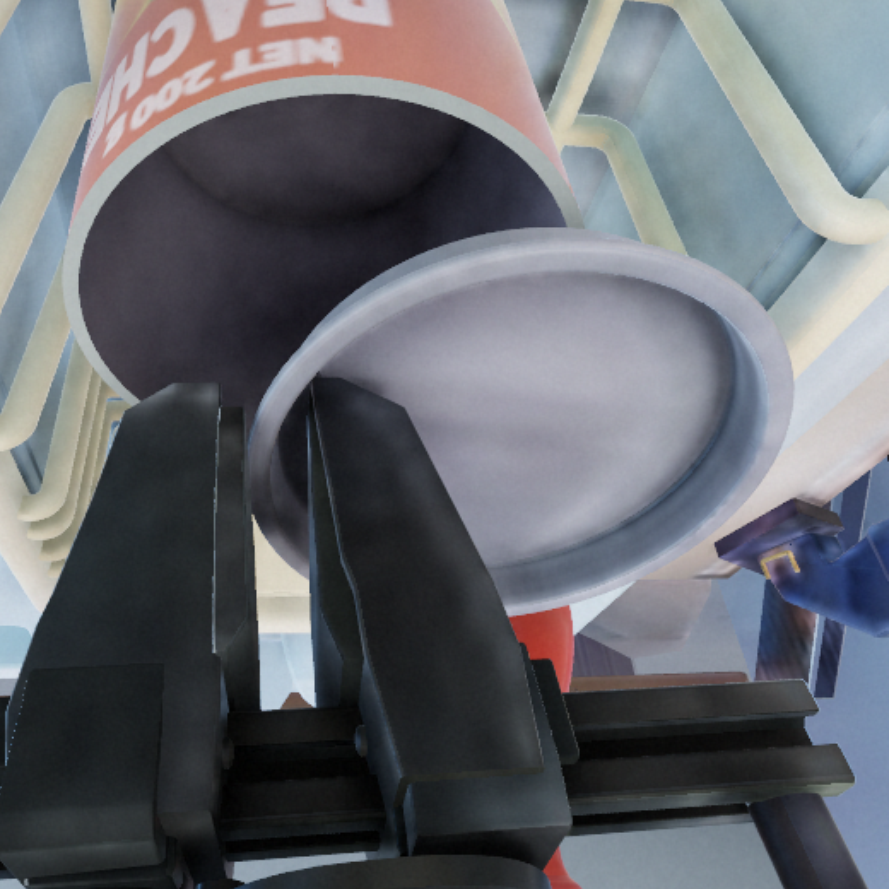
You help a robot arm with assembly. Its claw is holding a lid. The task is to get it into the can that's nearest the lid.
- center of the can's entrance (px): (329, 323)
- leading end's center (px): (498, 432)
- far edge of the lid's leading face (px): (503, 559)
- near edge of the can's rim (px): (267, 98)
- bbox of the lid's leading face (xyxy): [274, 227, 735, 562]
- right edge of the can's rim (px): (574, 279)
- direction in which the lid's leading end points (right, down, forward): [-0.05, -0.76, 0.65]
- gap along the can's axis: 11 mm
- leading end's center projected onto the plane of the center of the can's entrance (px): (484, 368)
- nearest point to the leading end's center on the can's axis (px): (334, 391)
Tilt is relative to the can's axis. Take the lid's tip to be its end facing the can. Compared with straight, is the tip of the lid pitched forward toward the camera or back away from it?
The tip is pitched back away from the camera.
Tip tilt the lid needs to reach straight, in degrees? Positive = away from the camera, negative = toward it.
-10°
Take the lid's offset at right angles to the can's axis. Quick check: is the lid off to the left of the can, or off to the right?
It's off to the right.
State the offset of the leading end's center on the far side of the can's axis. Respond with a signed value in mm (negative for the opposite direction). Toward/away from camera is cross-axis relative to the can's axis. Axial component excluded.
+14
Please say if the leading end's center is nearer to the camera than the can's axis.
no
